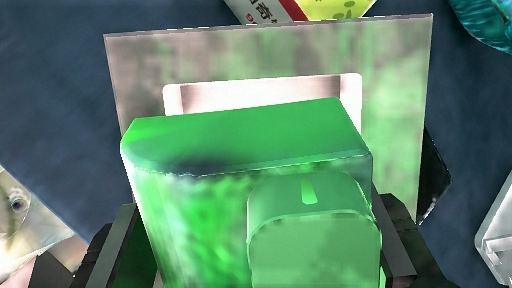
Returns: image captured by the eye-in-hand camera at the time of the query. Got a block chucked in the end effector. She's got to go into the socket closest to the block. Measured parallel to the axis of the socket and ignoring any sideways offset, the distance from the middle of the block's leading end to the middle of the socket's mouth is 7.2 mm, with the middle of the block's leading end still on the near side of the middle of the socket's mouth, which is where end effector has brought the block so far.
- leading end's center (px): (248, 199)
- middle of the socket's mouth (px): (267, 179)
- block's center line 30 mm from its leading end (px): (248, 265)
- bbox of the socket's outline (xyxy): [161, 72, 362, 269]
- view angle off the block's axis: 35°
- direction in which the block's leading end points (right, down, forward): [-0.01, -0.45, 0.89]
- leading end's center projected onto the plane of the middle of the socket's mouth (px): (248, 189)
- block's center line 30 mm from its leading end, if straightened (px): (248, 251)
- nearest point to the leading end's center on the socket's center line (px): (268, 188)
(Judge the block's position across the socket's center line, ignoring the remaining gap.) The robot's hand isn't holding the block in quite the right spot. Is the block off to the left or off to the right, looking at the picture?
It's off to the left.
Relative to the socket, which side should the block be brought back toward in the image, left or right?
Right
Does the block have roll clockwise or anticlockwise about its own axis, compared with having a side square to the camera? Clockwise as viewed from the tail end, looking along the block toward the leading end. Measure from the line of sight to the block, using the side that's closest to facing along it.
anticlockwise
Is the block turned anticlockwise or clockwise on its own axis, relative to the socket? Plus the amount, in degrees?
anticlockwise, 3°
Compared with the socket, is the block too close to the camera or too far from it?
Too far
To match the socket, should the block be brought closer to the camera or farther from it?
Closer
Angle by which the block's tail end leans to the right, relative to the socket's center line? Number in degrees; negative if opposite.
-1
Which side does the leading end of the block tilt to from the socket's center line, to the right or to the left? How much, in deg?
right, 1°
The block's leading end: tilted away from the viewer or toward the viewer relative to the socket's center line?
toward
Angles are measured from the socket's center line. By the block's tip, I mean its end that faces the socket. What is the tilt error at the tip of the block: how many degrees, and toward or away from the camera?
8° toward the camera
